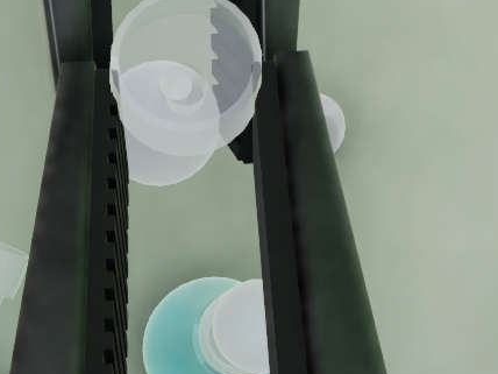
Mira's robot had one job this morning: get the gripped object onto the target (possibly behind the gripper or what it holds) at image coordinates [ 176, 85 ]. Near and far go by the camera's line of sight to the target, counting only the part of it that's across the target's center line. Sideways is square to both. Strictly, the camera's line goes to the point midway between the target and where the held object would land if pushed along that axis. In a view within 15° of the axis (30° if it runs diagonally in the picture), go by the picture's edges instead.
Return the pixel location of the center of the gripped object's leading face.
[185, 97]

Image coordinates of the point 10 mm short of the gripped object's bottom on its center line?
[185, 75]

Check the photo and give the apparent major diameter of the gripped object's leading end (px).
39

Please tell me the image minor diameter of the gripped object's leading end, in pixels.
37

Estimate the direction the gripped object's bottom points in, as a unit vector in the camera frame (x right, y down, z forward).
[0.05, 0.26, 0.96]

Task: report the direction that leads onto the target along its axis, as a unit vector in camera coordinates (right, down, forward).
[-0.07, 0.24, 0.97]

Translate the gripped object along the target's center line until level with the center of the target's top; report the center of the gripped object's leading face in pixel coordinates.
[177, 111]

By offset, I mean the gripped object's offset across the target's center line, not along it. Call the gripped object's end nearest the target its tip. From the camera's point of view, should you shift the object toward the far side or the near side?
The far side

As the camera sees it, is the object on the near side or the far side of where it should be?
the near side

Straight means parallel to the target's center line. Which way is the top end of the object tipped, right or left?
It's tipped left.

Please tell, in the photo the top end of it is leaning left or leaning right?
left

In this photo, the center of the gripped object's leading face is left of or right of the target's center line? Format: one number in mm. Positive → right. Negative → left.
1.8

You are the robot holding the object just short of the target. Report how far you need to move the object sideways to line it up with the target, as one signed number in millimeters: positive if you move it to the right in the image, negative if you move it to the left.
-1.8 mm

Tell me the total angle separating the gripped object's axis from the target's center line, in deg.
7

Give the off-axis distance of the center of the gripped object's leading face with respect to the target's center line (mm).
4.0
